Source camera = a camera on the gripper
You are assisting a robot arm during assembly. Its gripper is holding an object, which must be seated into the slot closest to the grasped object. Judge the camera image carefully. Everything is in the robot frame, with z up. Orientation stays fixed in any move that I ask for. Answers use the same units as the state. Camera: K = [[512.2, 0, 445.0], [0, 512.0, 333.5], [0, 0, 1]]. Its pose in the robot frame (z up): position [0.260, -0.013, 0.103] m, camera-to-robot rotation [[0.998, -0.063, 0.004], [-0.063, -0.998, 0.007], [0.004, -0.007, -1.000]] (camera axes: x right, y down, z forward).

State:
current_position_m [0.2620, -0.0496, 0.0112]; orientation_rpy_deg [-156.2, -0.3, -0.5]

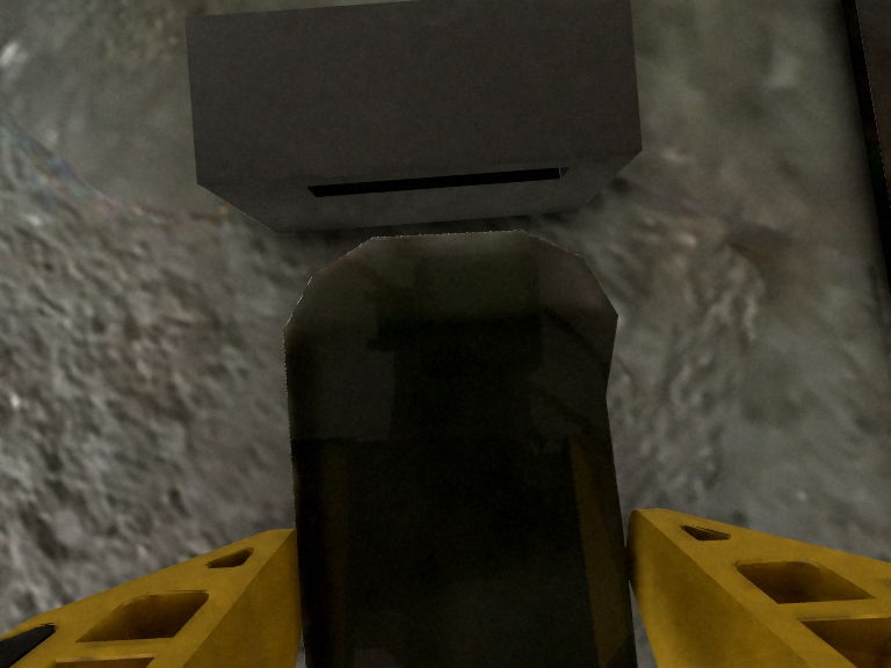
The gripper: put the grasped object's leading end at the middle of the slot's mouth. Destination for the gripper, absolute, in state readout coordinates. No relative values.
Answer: [0.2621, -0.0347, -0.0082]
